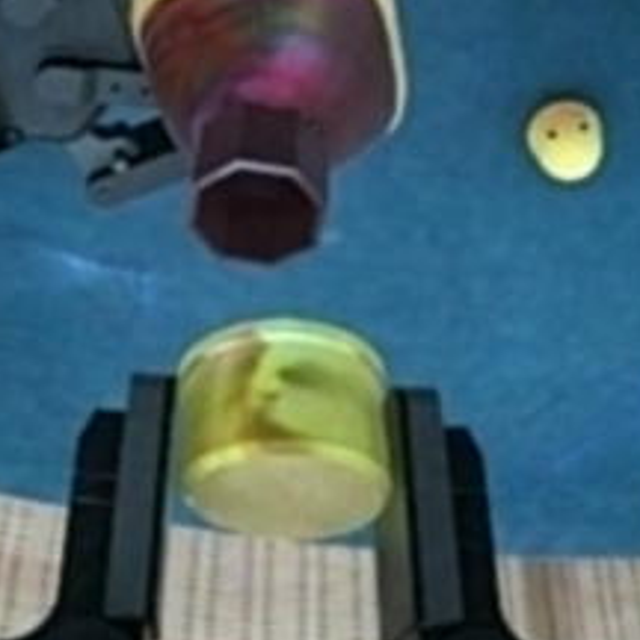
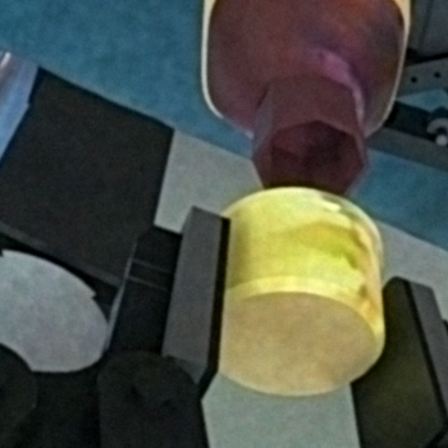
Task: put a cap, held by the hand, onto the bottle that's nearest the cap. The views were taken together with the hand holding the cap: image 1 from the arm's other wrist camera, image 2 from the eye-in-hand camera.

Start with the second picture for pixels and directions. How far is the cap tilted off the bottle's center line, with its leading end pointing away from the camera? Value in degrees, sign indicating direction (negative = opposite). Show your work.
If it were straight, the cap would be seen about 45° from end-on
It's seen about 43° from end-on
Its tail end leans 45 - 43 = 2° nearer to the camera, so its leading end points further from the camera
Final answer: +2
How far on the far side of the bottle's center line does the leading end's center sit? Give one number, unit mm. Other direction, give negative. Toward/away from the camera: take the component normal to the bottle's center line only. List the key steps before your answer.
The second picture: leading end at (294, 255), bottle at (311, 164)
The first picture: leading end at (281, 378), bottle at (255, 217)
Let g be the gap along the axis, d the offset away from the second picture's camera, and s the offset to the right in the second picture
s ≈ -4.3 mm
In the second picture it looks 16.8 mm out along the axis: 0.61 g + 0.79 d + 0.02 s = 16.8
In the first picture it looks 26.1 mm out along the axis: 0.68 g - 0.66 d + 0.31 s = 26.1
Solving: g = 34.9 mm, d = -5.6 mm
Final answer: -5.6
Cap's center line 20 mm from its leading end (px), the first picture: (283, 486)
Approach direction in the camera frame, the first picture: [0.02, -0.62, 0.78]
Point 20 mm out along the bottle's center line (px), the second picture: (314, 222)
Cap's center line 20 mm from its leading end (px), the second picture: (292, 336)
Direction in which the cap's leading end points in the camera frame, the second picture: [0.00, -0.61, 0.79]
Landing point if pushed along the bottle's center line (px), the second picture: (292, 145)
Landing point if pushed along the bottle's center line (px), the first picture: (287, 231)
